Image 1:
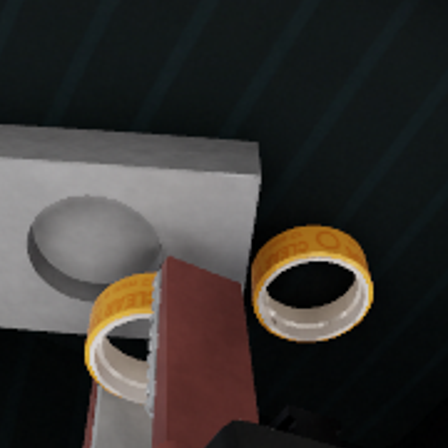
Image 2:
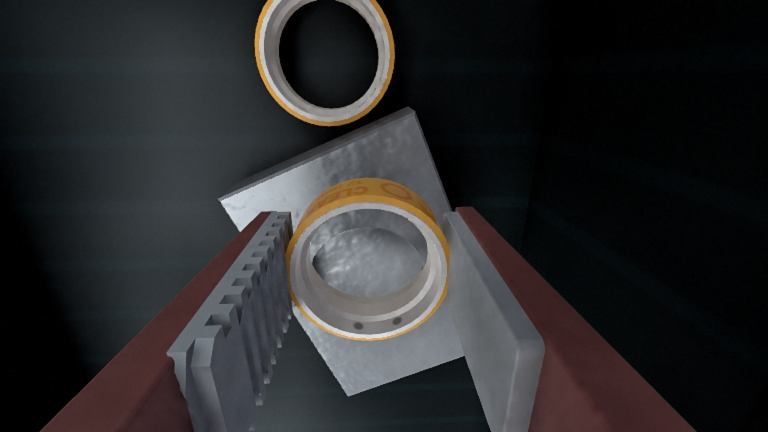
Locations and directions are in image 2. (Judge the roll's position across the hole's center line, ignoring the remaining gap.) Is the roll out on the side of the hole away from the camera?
No
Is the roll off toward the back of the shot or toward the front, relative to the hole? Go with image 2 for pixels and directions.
Toward the front
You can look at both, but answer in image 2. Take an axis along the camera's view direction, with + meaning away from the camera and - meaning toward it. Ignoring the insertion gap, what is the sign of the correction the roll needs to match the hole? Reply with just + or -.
+
